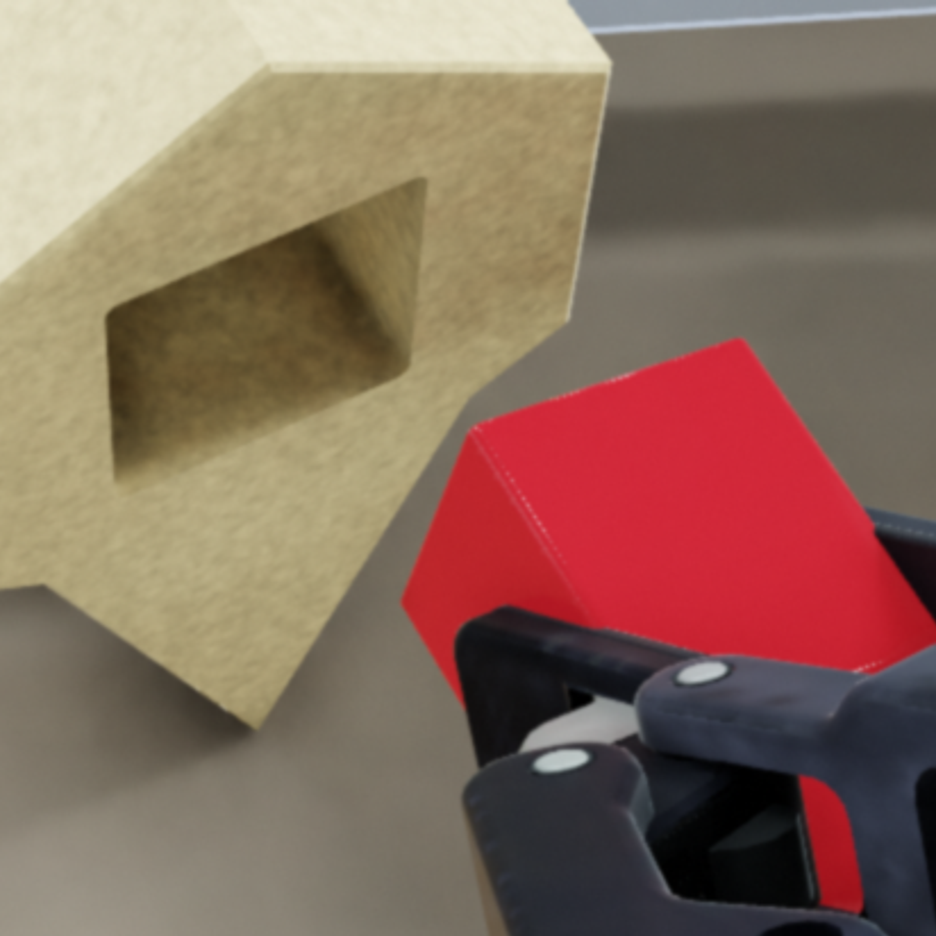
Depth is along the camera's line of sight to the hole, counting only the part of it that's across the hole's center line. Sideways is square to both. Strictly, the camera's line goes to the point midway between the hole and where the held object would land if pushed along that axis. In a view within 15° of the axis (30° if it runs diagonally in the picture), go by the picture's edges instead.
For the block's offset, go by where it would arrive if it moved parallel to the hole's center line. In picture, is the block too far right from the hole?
Yes
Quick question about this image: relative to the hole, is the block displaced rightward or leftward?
It's displaced rightward.
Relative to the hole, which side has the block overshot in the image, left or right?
Right
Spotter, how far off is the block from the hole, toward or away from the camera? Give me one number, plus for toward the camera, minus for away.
-8.2 mm
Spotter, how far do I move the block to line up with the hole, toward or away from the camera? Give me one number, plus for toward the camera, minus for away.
+8.2 mm
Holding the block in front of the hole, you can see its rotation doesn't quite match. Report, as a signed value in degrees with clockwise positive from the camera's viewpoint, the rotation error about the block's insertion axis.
+10 degrees
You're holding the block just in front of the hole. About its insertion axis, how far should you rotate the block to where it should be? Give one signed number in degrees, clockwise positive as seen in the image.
-10°
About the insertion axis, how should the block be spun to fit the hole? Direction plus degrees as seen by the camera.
CCW 10°
